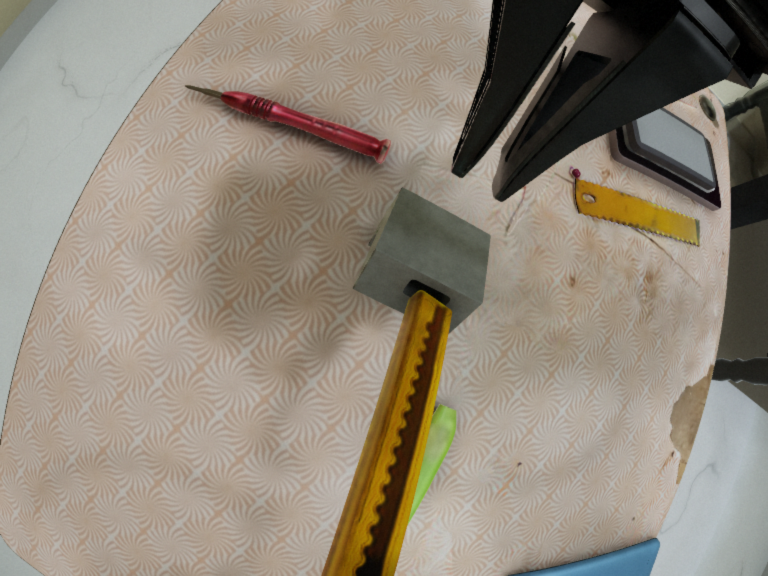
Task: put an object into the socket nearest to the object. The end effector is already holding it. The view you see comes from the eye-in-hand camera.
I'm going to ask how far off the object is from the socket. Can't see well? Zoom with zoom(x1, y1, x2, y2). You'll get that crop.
zoom(330, 260, 560, 490)
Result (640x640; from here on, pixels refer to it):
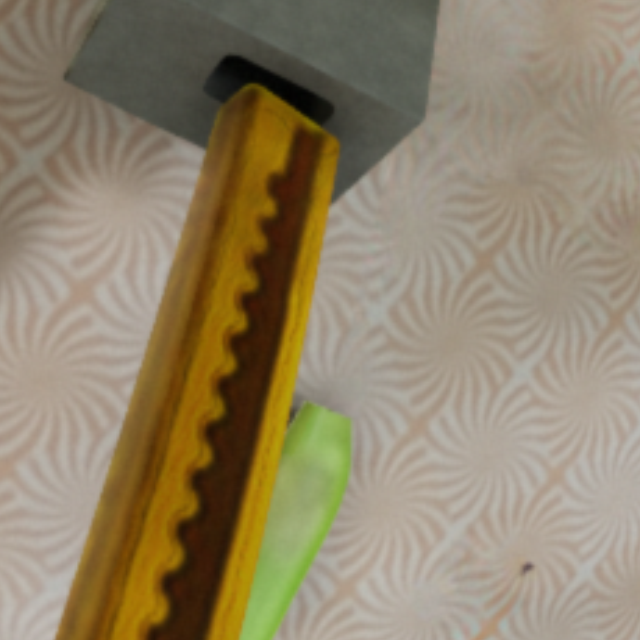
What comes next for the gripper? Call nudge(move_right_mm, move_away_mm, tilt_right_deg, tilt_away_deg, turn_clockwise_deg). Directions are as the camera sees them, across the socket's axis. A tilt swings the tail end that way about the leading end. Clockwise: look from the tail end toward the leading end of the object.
nudge(-2.1, -2.0, -1, 5, -10)
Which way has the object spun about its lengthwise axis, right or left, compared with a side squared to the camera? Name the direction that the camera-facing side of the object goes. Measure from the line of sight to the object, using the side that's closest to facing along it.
right
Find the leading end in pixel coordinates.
(280, 123)
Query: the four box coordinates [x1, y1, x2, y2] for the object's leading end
[213, 73, 346, 169]
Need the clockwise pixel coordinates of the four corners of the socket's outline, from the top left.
(228, 50), (340, 106), (304, 143), (198, 90)
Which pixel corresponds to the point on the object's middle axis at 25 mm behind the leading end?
(238, 293)
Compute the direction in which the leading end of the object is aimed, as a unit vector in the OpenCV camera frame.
[0.25, -0.66, 0.71]
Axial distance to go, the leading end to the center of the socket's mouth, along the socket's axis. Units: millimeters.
1 mm
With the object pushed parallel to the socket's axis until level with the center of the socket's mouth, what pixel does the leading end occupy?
(282, 113)
